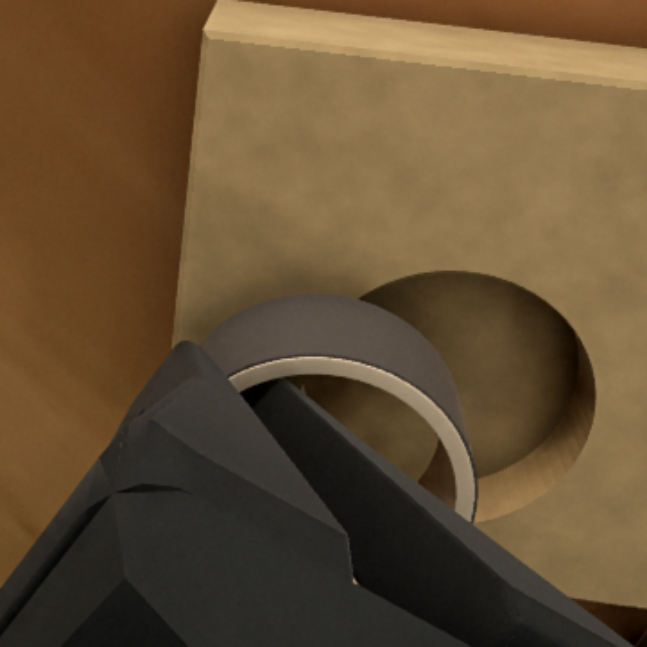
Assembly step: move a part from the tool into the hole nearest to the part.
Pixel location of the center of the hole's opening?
(446, 403)
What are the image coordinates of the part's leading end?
(316, 420)
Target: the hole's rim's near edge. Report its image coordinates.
(433, 271)
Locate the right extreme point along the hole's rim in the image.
(596, 390)
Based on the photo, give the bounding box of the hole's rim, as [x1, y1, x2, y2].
[301, 271, 595, 524]
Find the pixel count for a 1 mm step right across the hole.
6.5
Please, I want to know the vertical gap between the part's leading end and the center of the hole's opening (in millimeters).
1.8
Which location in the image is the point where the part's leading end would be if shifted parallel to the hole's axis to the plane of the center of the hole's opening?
(316, 413)
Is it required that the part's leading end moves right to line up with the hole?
yes
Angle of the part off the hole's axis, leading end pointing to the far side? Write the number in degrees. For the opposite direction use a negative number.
-1
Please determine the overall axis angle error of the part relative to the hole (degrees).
1
